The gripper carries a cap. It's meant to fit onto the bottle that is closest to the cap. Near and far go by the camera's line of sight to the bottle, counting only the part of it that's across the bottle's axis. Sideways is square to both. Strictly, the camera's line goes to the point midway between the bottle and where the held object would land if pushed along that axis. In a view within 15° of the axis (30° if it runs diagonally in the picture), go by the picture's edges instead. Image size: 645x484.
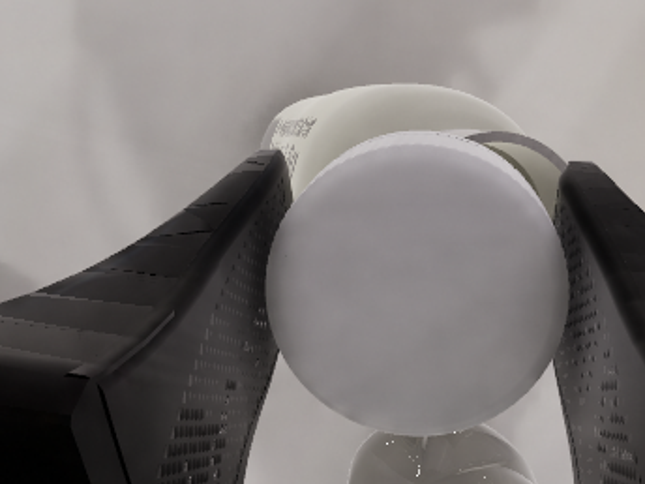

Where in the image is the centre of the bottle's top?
x=497, y=236
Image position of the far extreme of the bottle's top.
x=583, y=271
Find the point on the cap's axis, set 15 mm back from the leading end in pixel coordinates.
x=416, y=294
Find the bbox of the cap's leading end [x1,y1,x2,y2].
[285, 130, 556, 392]
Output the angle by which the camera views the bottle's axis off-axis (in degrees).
23 degrees
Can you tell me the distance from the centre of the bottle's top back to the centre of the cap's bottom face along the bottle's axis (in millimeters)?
8.7 mm
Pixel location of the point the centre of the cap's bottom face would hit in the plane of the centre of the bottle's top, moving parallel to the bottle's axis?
x=404, y=257
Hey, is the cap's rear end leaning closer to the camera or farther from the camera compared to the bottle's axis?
closer
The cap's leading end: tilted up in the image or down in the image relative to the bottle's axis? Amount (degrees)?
up, 11 degrees
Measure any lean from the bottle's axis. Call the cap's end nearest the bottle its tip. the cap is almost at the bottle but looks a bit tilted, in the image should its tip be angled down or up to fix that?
its tip should be angled down.
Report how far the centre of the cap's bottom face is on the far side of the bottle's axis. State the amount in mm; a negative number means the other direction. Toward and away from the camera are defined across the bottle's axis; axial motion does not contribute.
-12.9
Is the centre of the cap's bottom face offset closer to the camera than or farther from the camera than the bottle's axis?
closer
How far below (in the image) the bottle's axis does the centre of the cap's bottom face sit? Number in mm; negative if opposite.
+8.5
